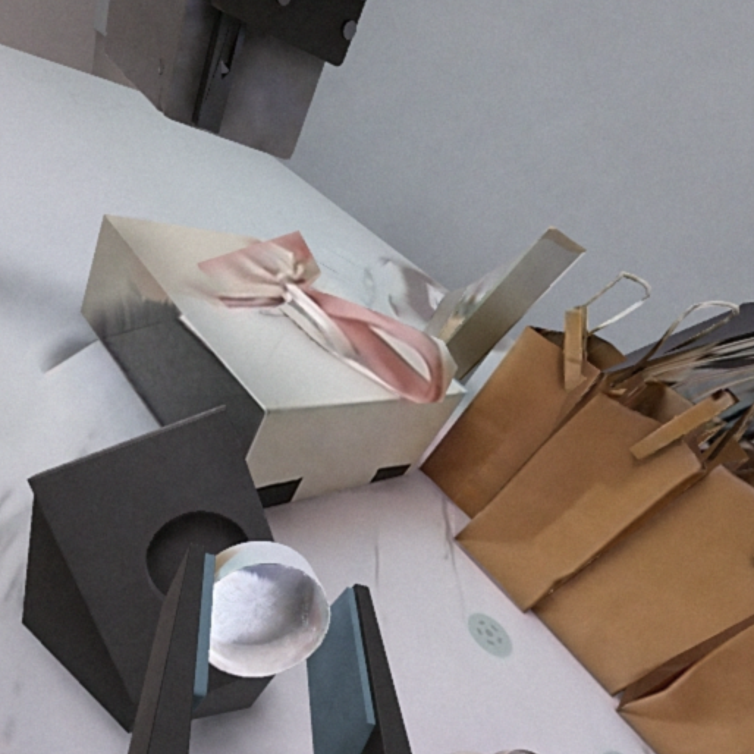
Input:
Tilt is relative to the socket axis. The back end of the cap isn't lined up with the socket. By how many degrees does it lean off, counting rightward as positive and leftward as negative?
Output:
-4.1°

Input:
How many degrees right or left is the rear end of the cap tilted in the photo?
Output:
4.1° left.

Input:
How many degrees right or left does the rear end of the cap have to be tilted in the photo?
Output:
4.1° right.

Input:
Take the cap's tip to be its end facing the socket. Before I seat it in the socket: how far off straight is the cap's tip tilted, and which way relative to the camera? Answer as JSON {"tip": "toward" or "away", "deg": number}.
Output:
{"tip": "toward", "deg": 12.2}

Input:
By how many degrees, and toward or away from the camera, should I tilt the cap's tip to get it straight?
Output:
12.2 degrees, away from the camera.

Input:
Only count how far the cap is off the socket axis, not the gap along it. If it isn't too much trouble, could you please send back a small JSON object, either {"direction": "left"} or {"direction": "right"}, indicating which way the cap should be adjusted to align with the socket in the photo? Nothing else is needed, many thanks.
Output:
{"direction": "left"}

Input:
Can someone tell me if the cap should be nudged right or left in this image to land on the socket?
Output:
It should be nudged left.

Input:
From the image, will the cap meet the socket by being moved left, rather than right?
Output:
Yes
